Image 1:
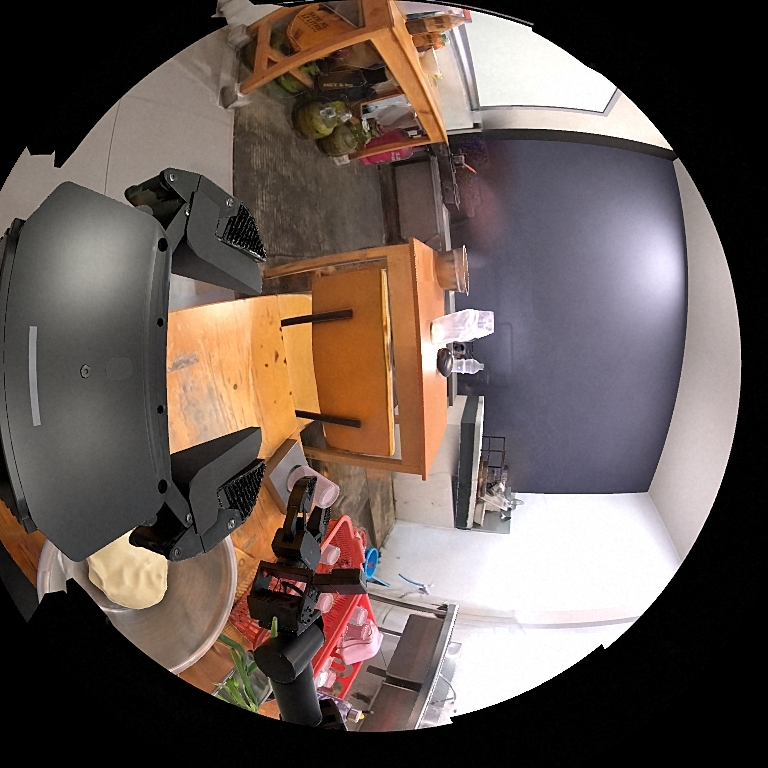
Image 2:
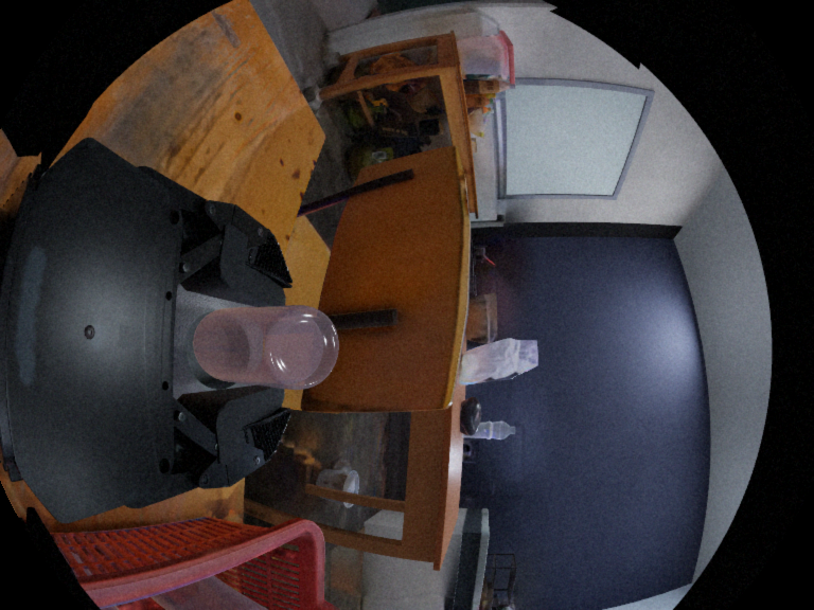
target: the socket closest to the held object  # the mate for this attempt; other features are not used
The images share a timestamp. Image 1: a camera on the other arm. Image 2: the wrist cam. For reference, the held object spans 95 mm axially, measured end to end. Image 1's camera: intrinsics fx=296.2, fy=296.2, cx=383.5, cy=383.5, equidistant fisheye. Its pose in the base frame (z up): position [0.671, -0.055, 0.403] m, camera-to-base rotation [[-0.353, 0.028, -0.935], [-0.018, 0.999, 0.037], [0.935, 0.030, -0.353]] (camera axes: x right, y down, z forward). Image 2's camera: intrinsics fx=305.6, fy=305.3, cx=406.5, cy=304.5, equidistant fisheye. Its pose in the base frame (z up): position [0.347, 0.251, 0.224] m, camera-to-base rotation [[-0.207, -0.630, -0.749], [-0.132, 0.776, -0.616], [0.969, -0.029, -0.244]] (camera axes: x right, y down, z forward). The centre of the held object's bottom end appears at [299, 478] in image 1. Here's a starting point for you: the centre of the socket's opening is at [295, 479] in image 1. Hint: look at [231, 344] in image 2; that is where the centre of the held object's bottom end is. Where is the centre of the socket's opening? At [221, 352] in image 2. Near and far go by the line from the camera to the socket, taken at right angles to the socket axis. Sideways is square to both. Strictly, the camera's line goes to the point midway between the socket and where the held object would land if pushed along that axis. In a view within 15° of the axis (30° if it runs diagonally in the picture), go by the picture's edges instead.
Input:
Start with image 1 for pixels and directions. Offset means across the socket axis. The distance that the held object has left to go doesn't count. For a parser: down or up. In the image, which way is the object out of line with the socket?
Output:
up
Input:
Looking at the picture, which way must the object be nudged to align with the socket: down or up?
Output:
Down
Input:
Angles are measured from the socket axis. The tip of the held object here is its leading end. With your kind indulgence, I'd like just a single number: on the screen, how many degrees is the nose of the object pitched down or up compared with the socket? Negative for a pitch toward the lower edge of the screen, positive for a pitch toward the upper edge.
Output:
+14°
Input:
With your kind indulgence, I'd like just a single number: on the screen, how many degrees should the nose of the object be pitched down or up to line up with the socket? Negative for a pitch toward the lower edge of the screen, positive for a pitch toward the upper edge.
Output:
-14°
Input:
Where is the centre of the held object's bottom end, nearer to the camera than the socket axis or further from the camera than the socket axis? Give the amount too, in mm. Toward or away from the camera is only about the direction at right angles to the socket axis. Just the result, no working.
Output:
5 mm nearer
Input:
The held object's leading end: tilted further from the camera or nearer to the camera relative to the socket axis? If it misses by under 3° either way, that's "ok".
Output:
further
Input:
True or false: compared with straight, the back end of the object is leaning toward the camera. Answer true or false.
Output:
true
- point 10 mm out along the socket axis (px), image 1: [299, 480]
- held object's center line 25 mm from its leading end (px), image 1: [307, 483]
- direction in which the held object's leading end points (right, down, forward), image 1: [-0.80, -0.19, 0.56]
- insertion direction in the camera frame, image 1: [-0.94, -0.03, 0.35]
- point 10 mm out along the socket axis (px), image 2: [229, 352]
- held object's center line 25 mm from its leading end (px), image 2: [246, 346]
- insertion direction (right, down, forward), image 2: [-0.97, 0.03, 0.24]
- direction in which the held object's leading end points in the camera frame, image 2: [-0.86, 0.07, 0.51]
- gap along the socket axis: 13 mm
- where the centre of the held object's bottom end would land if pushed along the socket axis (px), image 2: [221, 344]
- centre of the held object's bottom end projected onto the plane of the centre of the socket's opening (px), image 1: [294, 477]
